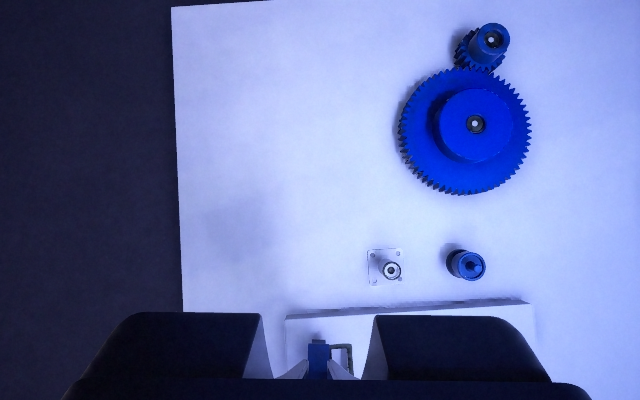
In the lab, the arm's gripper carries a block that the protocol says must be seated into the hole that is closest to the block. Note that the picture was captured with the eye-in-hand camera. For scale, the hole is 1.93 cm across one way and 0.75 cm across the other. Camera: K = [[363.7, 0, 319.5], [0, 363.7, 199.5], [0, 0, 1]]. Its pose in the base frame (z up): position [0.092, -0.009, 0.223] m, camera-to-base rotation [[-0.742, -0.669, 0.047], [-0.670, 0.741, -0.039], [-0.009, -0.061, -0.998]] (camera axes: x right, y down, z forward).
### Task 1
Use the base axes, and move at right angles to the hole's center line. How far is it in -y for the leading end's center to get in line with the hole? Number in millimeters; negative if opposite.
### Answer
+3.4
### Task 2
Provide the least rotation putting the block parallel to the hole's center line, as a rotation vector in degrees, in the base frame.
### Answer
[0, 0, 0]
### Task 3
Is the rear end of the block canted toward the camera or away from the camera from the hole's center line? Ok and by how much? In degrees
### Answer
0°
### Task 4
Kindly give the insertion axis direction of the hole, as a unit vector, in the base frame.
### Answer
[0.00, 0.00, -1.00]
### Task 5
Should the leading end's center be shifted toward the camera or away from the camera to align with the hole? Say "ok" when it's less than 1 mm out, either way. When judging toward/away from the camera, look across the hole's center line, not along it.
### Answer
Away
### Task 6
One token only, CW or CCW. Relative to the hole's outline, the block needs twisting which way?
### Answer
CCW
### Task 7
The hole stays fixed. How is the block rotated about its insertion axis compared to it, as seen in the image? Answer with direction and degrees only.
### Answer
clockwise 6 degrees
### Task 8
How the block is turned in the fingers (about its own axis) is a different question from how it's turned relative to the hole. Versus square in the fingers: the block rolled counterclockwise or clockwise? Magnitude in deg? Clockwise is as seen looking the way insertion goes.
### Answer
Clockwise, 1°
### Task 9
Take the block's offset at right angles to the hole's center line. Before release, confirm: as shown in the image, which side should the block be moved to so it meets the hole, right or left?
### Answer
Right
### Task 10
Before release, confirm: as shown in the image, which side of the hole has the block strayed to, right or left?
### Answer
Left
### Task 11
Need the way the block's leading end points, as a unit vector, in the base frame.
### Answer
[0.01, 0.01, -1.00]
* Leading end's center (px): (317, 359)
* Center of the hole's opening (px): (340, 369)
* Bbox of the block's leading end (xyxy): [310, 339, 325, 379]
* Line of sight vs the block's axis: 20°
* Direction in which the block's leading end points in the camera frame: [0.00, 0.06, 1.00]
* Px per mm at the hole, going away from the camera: 2.2
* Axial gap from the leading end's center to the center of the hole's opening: 0.7 mm
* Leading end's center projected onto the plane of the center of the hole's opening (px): (318, 359)
